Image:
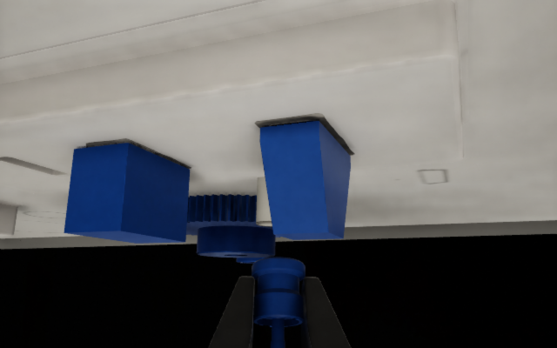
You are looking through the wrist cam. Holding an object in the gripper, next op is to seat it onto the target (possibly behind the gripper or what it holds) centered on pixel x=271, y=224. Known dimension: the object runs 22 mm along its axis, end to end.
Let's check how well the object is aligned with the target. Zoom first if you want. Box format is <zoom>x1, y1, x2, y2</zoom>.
<zoom>190, 148, 390, 348</zoom>
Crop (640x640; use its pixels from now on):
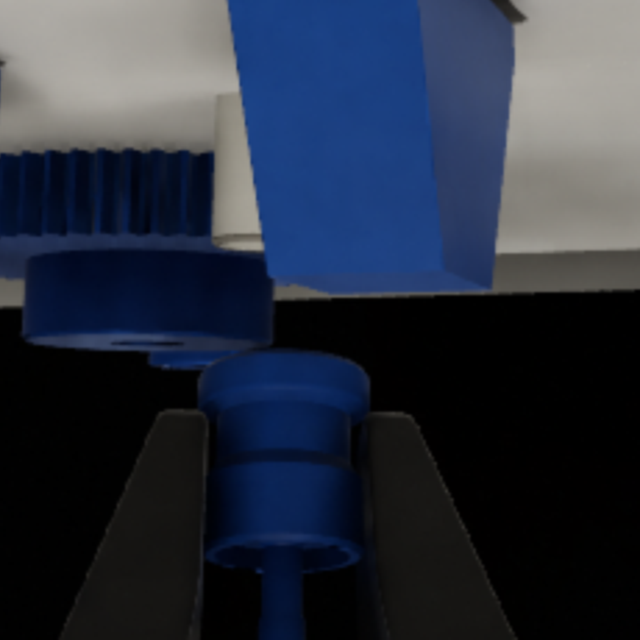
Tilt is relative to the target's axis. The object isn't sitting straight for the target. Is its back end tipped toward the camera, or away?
Toward
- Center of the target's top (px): (259, 246)
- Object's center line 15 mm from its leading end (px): (282, 555)
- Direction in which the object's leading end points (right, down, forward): [0.01, -0.87, 0.48]
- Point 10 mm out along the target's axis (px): (257, 363)
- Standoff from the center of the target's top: 10.9 mm
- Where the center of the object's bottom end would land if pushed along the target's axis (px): (285, 247)
